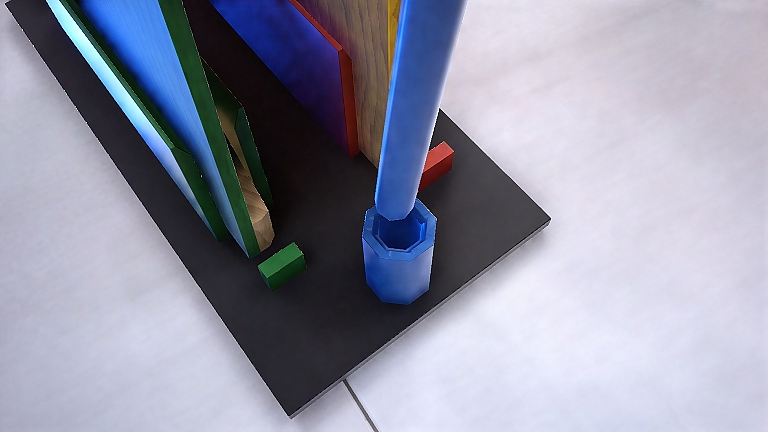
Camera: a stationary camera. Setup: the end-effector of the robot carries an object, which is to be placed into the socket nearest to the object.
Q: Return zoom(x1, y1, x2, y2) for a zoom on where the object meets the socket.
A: zoom(320, 130, 500, 310)
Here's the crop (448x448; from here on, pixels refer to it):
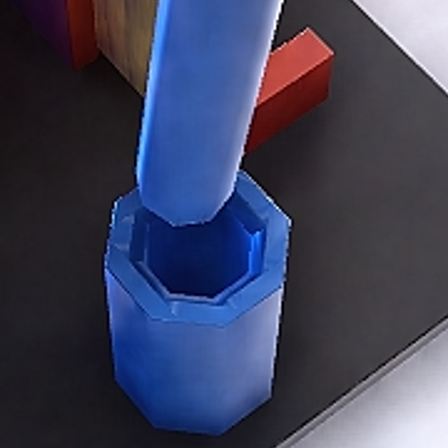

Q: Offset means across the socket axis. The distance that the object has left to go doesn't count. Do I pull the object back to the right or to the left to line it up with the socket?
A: right

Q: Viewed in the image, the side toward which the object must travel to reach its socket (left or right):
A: Right

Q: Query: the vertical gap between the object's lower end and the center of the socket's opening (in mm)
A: 3.6 mm

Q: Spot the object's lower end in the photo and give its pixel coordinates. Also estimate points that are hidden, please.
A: [181, 194]

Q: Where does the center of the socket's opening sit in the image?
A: [197, 242]

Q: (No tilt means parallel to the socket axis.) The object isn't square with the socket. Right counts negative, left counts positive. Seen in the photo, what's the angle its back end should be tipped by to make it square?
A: 5°

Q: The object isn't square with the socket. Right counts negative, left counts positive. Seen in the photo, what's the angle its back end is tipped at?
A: -5°

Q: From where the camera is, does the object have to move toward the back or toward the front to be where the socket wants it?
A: front

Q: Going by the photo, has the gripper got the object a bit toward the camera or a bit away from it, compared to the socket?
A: A bit away from the camera, 3.5 mm.

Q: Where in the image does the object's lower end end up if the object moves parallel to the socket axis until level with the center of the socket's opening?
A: [181, 211]

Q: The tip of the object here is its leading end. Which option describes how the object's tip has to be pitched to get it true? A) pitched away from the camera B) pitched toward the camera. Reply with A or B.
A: B

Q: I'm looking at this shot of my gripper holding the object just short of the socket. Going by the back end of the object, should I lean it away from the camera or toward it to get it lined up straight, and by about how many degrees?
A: Away from the camera, 4°

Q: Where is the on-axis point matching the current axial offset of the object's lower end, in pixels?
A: [198, 225]

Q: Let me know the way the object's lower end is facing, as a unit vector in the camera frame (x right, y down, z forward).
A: [-0.07, 0.41, 0.91]
